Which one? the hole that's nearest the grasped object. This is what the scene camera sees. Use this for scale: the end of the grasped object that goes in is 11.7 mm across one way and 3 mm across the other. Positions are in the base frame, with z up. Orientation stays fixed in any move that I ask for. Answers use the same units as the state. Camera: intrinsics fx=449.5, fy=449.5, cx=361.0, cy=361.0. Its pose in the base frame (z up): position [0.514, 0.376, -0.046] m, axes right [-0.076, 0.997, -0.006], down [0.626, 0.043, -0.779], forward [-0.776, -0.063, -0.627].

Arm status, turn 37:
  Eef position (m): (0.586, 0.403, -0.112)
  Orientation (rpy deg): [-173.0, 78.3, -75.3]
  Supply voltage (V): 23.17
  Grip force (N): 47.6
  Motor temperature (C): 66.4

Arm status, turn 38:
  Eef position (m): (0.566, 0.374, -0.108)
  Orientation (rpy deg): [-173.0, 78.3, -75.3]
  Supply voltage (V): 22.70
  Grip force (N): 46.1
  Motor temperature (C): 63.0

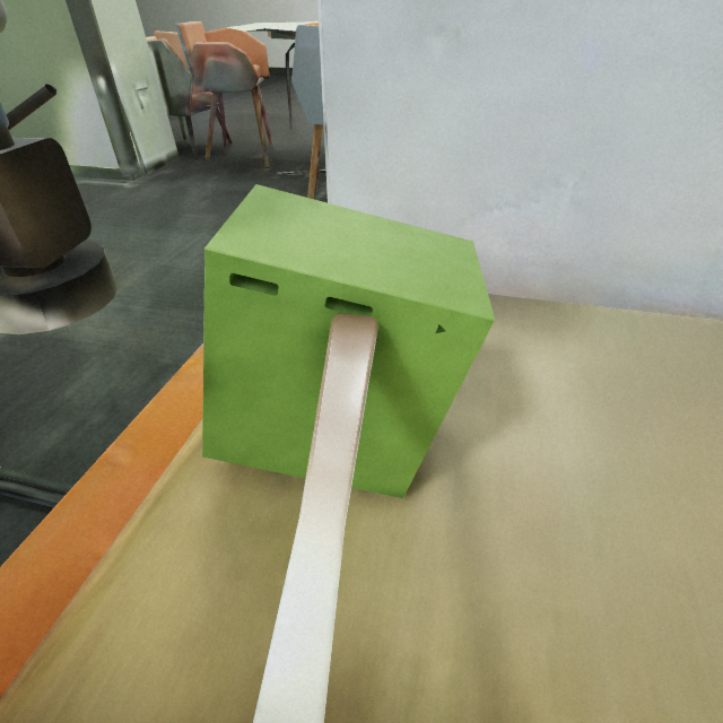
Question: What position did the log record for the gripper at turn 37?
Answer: (0.586, 0.403, -0.112)
